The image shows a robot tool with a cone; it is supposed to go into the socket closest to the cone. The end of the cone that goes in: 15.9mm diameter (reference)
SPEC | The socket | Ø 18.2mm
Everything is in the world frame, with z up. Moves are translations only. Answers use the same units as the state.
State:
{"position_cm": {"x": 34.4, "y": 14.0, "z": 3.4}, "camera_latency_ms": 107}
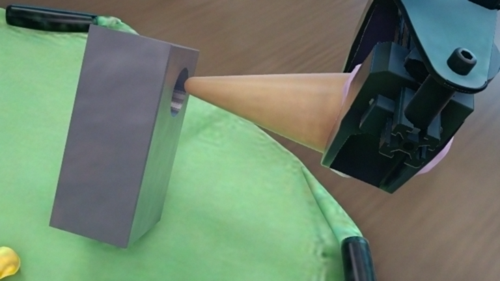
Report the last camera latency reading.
107 ms
